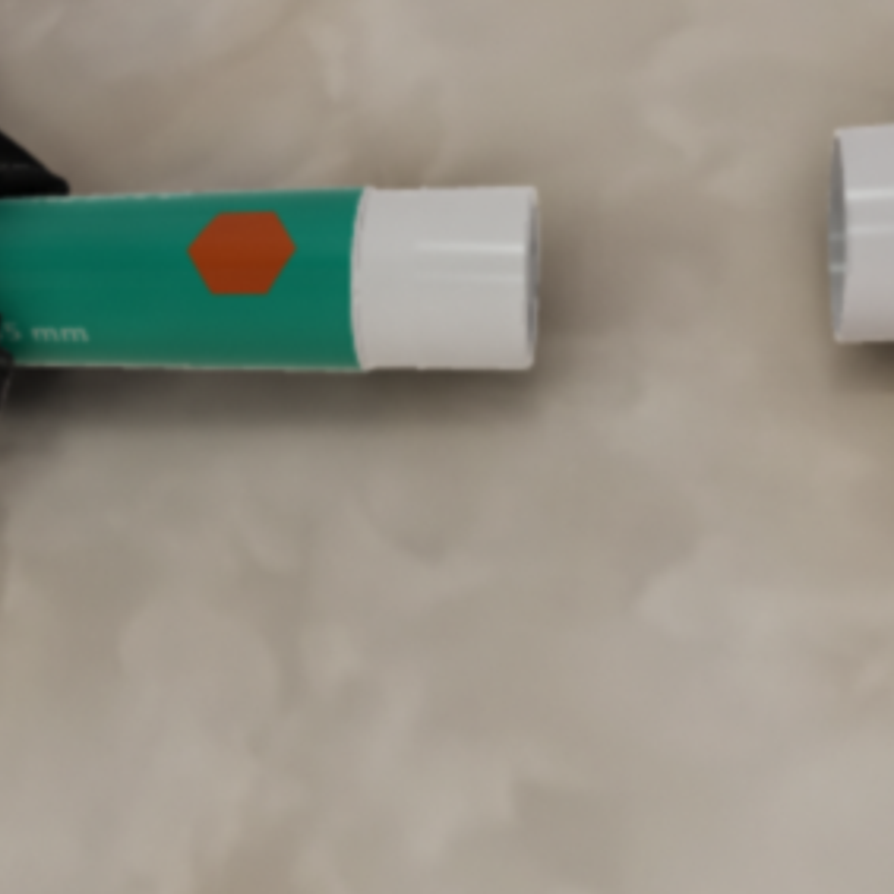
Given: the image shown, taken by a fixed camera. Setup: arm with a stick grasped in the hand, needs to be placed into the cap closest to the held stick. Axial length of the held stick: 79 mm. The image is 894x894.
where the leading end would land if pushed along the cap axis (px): (840, 262)
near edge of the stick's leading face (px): (527, 279)

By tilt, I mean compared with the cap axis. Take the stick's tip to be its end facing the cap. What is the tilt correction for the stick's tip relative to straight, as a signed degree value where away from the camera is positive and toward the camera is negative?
-3.1°

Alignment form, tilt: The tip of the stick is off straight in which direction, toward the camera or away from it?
The tip is off straight by 3.1° away from the camera.
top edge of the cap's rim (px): (836, 134)
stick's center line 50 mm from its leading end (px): (62, 281)

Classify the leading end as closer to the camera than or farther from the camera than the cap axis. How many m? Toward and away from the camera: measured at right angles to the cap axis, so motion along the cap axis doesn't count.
Hard to tell from this view: probably between 0.0050 m closer and 0.0100 m farther. I'd look again from closer, or from another side.
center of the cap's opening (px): (836, 236)
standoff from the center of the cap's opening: 0.0258 m
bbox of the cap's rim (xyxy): [829, 135, 845, 336]
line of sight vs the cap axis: 86.0 deg
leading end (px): (533, 278)

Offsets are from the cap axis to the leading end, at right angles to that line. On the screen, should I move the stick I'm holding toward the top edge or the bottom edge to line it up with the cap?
top

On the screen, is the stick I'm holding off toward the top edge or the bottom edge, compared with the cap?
bottom
